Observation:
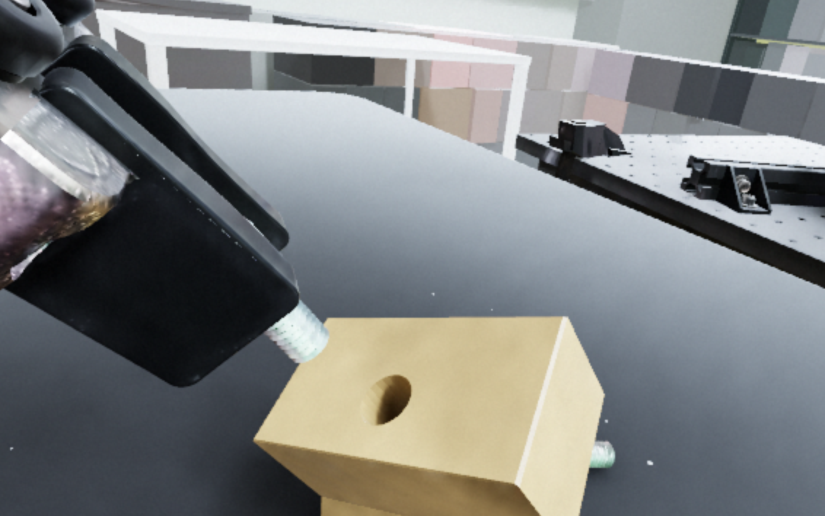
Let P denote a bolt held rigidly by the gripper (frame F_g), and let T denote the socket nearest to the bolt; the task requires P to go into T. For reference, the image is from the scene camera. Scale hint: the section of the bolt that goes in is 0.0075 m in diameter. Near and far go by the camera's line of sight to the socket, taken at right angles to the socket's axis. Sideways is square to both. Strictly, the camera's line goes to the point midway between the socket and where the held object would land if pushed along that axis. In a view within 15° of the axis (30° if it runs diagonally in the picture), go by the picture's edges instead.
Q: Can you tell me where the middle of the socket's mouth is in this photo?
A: (385, 399)
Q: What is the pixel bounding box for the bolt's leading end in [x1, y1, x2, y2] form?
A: [290, 325, 329, 363]
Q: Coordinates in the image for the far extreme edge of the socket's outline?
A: (372, 385)
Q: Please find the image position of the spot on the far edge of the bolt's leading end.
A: (301, 334)
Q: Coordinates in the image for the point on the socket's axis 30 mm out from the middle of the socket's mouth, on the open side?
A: (294, 296)
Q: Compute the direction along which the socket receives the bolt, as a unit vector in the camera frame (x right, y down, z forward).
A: [0.42, 0.69, 0.59]
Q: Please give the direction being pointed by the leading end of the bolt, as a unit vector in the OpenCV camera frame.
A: [0.43, 0.67, 0.61]
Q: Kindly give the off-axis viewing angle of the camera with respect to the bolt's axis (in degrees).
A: 55°
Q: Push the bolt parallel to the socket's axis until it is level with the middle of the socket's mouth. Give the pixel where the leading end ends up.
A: (375, 414)
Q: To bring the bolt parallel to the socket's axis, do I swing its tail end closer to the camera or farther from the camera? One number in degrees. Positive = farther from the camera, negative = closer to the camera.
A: 1
